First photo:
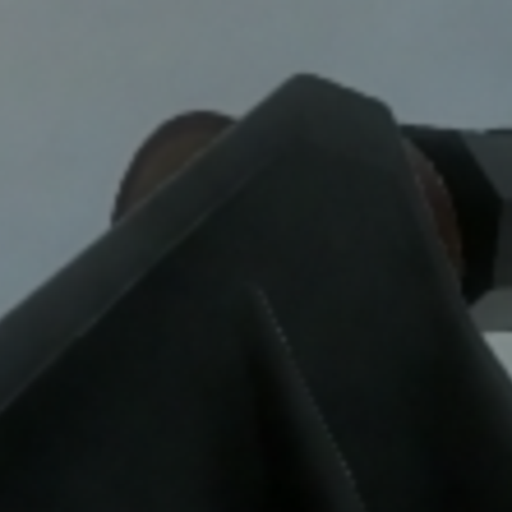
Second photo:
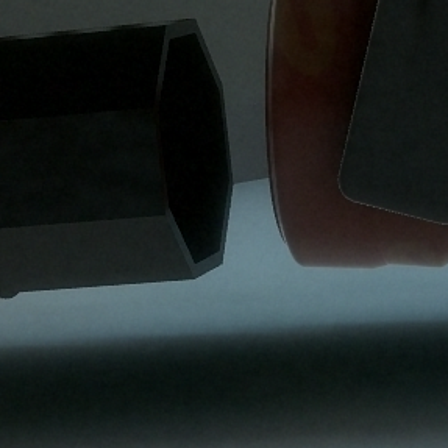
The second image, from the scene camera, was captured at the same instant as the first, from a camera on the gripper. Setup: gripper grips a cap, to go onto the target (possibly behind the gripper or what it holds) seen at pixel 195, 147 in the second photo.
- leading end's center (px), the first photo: [363, 261]
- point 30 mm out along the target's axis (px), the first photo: [236, 230]
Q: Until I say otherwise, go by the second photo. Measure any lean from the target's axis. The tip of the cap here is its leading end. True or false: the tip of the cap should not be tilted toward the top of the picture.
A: True
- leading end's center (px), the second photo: [284, 107]
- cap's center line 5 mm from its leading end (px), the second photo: [334, 106]
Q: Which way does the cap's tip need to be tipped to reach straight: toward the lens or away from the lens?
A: Away from the lens, by 7°.
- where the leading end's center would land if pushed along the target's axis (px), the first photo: [409, 259]
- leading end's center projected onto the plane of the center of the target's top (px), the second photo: [197, 114]
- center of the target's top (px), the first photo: [407, 229]
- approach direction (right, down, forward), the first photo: [0.64, -0.01, 0.76]
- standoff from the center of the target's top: 9 mm
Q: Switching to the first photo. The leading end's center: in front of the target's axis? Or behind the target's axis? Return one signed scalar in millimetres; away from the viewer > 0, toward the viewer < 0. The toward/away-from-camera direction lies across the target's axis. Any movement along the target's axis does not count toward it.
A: 0
